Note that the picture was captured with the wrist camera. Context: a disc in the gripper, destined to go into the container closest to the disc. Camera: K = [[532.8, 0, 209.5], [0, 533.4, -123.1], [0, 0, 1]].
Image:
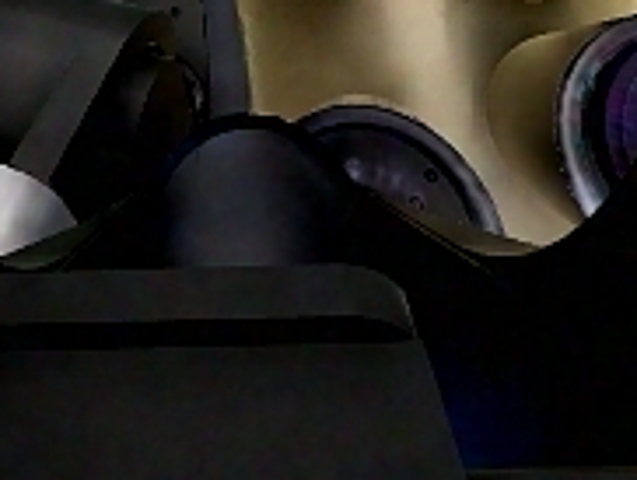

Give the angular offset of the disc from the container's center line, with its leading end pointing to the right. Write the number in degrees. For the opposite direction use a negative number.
-13

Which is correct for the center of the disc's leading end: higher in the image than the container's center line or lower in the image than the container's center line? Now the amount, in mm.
Higher, 5.0 mm

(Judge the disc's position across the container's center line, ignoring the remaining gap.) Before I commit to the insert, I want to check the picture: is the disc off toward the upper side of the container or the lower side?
It's off toward the upper side in the picture.

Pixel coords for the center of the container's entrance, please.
[368, 245]

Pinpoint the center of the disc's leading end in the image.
[251, 225]

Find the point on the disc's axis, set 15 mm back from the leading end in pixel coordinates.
[253, 240]

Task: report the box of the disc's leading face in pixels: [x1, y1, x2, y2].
[147, 111, 357, 358]

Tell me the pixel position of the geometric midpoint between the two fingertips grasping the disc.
[245, 203]

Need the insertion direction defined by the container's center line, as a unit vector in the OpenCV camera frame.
[0.26, 0.33, 0.91]

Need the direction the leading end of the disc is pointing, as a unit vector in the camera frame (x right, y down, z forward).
[0.04, 0.37, 0.93]

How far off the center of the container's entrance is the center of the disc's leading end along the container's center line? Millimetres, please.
Hard to tell from nearly end-on: probably 0 to 16 mm. A look from the side would help.

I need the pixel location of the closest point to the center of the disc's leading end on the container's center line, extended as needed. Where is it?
[368, 256]

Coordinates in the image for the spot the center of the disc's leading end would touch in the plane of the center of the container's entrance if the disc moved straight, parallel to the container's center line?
[258, 217]
